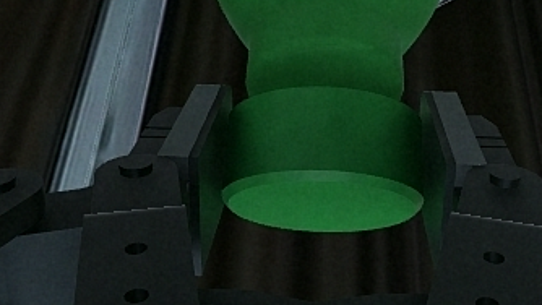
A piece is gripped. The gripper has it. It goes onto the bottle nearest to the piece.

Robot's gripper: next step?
Swing the piece's tail end 14° toward the camera, pivoting on its leading end. Then slide it straight on.
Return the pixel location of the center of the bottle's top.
(324, 95)
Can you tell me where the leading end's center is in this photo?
(325, 126)
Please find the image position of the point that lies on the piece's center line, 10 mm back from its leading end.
(323, 172)
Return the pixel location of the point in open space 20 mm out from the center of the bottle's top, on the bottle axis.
(322, 176)
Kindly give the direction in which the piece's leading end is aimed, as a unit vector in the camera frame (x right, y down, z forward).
[0.02, -0.90, 0.44]
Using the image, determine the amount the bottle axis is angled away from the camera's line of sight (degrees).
52
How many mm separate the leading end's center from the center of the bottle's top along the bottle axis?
8.0 mm
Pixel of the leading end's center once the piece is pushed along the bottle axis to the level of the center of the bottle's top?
(326, 95)
